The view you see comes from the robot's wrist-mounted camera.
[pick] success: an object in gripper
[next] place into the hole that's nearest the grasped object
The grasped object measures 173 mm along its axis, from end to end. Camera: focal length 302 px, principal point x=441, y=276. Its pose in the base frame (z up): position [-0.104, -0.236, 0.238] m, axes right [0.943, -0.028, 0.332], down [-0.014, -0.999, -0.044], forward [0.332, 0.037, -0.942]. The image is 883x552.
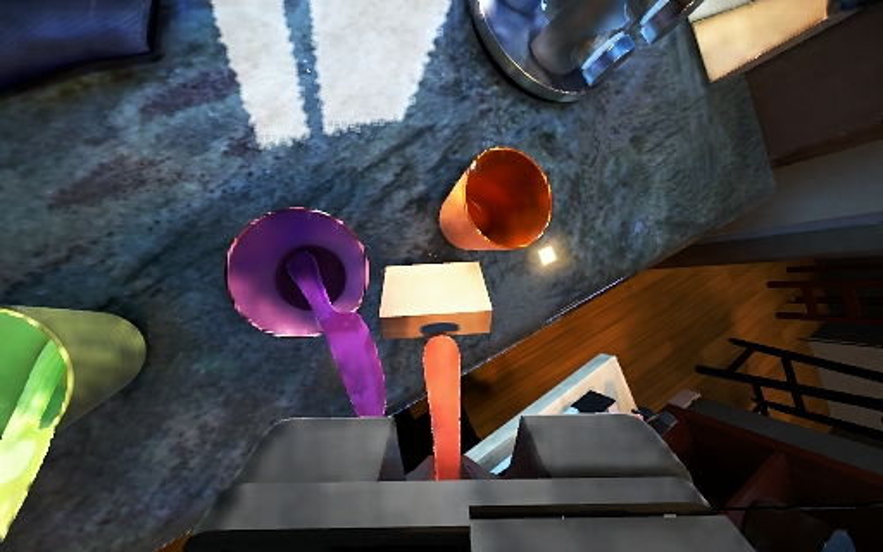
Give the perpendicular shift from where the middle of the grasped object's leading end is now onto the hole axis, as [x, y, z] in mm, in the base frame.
[-0.2, -0.1, -0.1]

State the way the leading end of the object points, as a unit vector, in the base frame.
[0.19, 0.72, -0.67]

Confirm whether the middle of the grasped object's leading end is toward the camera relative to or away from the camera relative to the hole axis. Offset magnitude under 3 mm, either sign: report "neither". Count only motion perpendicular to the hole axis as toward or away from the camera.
neither

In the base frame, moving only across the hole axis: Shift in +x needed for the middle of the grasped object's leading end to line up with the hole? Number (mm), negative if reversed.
0

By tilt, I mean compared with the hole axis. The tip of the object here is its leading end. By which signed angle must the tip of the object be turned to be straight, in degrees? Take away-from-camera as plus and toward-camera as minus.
+8°

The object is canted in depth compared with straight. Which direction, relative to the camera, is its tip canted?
Toward the camera

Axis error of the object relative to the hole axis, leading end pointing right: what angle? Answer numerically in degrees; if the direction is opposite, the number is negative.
0

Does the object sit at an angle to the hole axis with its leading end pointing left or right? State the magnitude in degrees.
0°
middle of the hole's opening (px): x=439, y=327
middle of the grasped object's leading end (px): x=440, y=337
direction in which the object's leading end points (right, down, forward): [-0.06, -0.69, 0.72]
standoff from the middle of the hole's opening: 9 mm
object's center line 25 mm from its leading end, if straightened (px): x=443, y=369
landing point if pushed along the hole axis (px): x=440, y=327
